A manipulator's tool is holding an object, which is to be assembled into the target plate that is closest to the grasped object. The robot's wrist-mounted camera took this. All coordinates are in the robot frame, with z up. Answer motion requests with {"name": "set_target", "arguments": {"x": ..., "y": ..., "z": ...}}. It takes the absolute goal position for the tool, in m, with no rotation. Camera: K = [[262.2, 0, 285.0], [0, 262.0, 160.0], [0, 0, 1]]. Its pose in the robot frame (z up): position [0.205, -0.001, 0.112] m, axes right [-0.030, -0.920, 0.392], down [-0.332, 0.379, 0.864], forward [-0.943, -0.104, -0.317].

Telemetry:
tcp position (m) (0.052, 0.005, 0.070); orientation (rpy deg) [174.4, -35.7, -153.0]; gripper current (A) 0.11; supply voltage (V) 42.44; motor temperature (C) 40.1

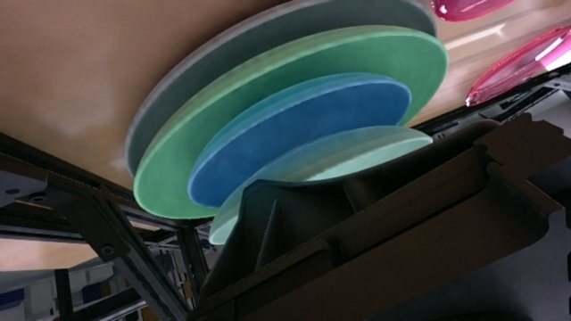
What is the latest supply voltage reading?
42.44 V
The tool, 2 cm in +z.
{"name": "set_target", "arguments": {"x": 0.052, "y": 0.005, "z": 0.090}}
